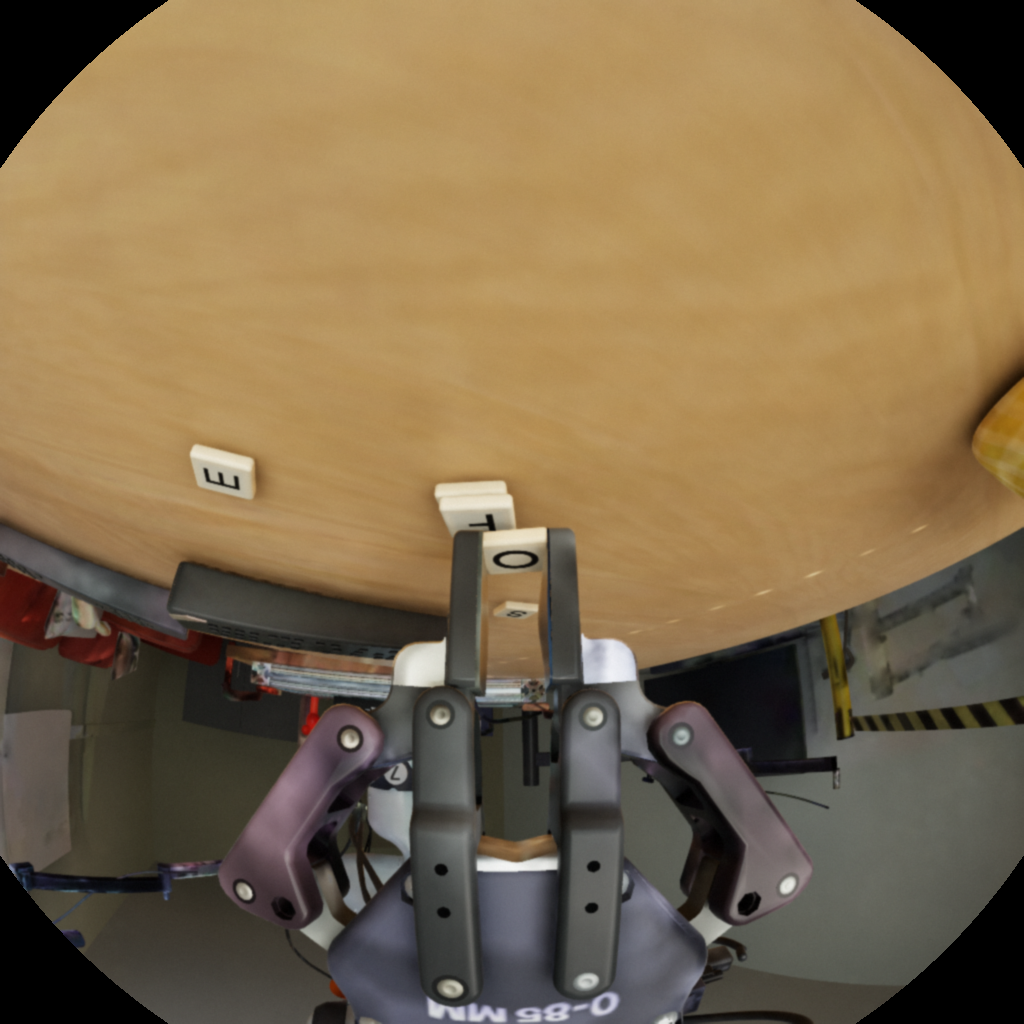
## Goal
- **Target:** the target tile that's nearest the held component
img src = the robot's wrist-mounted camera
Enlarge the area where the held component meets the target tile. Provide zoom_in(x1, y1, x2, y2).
zoom_in(410, 430, 650, 670)
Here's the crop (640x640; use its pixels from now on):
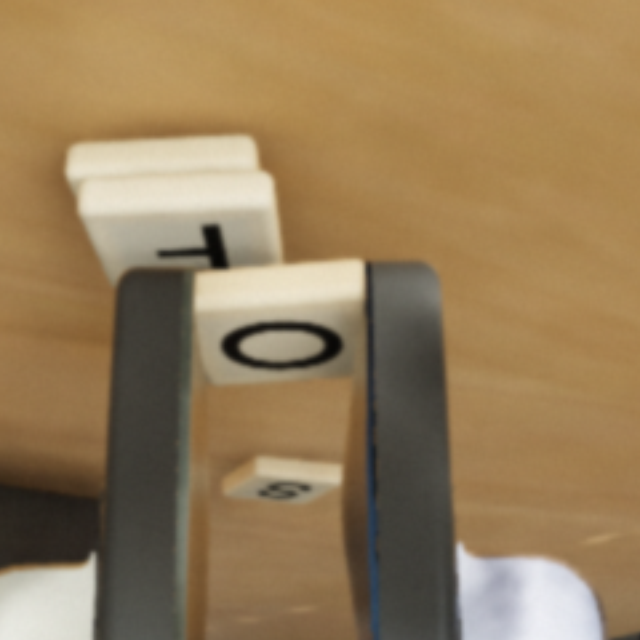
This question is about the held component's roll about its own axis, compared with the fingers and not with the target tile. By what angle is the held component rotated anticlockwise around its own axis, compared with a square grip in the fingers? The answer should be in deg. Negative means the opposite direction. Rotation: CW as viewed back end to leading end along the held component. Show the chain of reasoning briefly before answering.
Across its leading end, its midline runs from (187, 315) to (376, 300)
Square in the fingers, that would run from (184, 307) to (376, 308)
So it's rolled about 10° anticlockwise
Answer: 10
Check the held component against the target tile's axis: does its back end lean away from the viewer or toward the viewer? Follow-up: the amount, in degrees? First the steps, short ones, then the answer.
If it were straight, the held component would be seen about 67° from end-on
It's seen about 63° from end-on
Its back end leans 67 - 63 = 4° toward the viewer, so its leading end points away from the viewer
Answer: 4° toward
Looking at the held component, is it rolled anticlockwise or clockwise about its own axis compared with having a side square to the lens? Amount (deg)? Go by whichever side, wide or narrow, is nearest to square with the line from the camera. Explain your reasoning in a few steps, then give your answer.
Across its leading end, its midline runs from (187, 315) to (376, 300)
Square to the camera, that would run from (184, 308) to (377, 307)
So it's rolled about 9° anticlockwise
Answer: 9° anticlockwise
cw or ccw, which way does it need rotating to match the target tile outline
cw
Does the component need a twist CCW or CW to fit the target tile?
It needs a 6° twist CW.
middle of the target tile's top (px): (185, 252)
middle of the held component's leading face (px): (280, 308)
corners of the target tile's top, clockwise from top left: (72, 211), (273, 203), (284, 288), (110, 293)
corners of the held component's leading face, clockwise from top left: (163, 269), (368, 252), (384, 341), (207, 354)
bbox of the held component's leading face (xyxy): [163, 252, 384, 354]
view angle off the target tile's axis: 64°
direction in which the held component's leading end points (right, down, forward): [0.00, -0.85, 0.52]
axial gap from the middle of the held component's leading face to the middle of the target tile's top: 6.1 mm
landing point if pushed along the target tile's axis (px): (280, 251)
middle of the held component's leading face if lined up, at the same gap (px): (183, 308)
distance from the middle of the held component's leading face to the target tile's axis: 9.5 mm
